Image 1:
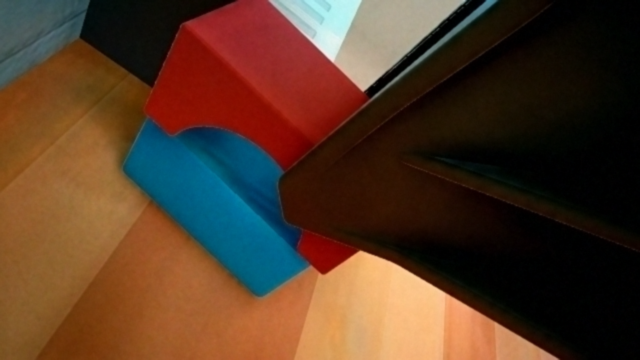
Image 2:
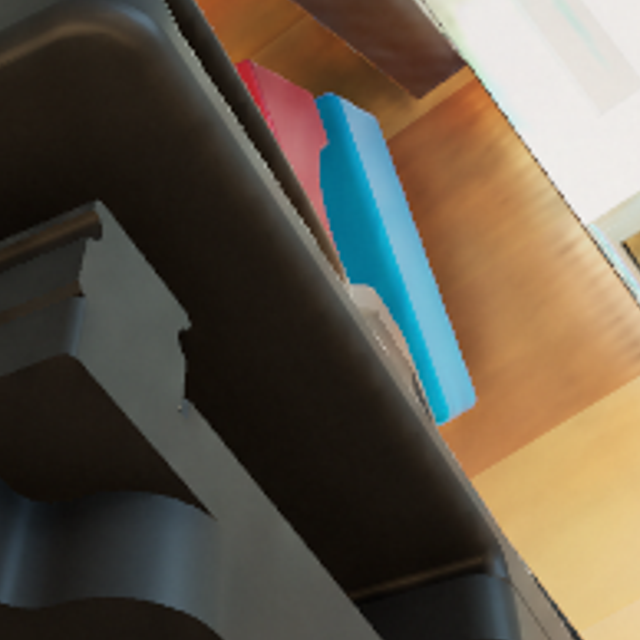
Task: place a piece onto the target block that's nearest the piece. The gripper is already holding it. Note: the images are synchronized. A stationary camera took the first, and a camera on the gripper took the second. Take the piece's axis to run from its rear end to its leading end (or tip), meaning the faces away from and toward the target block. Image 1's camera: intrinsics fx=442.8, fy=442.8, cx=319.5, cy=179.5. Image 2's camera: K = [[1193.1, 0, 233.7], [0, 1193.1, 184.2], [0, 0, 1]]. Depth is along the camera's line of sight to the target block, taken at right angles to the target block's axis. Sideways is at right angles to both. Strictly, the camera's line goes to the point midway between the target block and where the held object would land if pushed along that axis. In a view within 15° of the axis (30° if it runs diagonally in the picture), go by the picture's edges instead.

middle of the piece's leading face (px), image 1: (264,165)
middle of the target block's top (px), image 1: (262,161)
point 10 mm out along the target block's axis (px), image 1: (280,141)
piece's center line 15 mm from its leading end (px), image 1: (292,133)
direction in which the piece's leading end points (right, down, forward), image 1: [-0.55, 0.51, 0.67]
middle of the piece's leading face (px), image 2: (290,293)
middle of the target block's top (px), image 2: (307,280)
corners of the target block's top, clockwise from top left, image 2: (178,154), (333,89), (450,420), (280,474)
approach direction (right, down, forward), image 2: [0.36, 0.09, 0.93]
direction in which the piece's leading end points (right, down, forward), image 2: [0.38, 0.10, 0.92]
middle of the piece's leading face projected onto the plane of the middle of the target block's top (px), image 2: (294,293)
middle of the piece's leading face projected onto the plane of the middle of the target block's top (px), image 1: (260,169)
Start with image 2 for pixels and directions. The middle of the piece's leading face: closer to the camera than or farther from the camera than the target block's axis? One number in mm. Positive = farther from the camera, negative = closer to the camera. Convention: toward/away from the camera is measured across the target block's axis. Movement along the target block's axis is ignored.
+2
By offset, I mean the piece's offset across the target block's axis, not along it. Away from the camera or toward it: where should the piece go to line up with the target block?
Toward it
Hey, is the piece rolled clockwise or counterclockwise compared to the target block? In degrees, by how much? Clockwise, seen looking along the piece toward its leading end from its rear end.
0.9° counterclockwise
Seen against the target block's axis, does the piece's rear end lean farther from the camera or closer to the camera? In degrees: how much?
1.1° farther
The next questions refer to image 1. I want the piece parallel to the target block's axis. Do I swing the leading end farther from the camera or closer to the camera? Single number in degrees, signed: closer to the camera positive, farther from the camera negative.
+0.8
